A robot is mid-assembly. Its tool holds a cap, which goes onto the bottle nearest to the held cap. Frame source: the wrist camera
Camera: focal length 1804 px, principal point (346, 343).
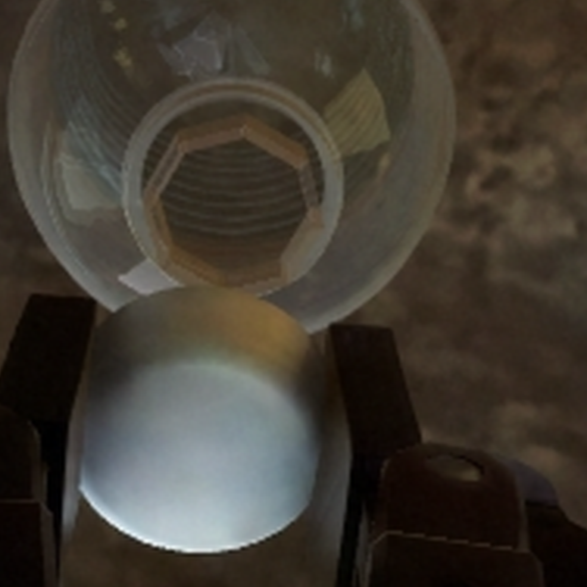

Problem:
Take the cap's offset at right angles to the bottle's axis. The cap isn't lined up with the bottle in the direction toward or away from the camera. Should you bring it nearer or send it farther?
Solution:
Nearer
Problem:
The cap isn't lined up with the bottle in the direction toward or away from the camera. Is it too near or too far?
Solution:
Too far
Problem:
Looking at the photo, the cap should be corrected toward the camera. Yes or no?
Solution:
Yes
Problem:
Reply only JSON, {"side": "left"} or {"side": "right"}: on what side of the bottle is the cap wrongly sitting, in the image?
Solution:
{"side": "left"}
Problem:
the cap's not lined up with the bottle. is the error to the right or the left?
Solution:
to the left
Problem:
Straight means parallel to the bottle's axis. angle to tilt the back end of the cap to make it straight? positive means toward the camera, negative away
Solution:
+14.4°
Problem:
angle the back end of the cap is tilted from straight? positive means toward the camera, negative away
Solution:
-14.4°
